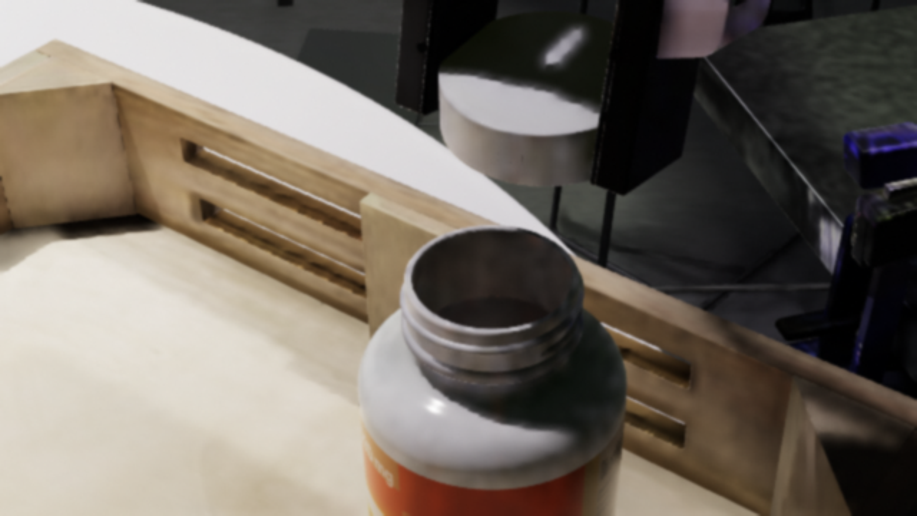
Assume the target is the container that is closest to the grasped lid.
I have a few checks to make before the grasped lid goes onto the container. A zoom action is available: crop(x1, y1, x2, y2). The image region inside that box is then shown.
crop(300, 10, 730, 440)
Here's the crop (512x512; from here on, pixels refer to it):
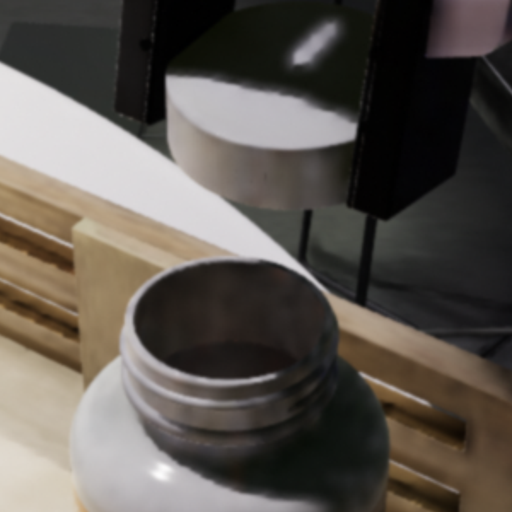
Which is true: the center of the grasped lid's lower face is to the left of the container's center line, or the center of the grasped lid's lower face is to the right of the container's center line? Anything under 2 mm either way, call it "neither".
right
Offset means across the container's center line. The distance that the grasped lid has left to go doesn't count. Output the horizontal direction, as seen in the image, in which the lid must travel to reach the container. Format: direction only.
left
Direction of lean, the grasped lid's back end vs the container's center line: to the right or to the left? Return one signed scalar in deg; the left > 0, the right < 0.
2
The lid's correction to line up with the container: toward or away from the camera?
Toward
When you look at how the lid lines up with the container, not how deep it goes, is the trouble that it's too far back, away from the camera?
Yes
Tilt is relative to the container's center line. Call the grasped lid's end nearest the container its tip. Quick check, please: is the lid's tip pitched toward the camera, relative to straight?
No
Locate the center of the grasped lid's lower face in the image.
x=295, y=130
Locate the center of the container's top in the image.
x=228, y=316
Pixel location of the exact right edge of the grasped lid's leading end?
x=424, y=127
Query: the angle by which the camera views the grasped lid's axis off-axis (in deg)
53
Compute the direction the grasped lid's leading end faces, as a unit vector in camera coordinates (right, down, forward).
[0.05, 0.74, 0.67]
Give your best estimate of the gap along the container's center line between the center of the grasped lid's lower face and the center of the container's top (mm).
34.3
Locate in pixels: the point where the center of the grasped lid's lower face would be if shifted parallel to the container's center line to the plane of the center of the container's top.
x=291, y=303
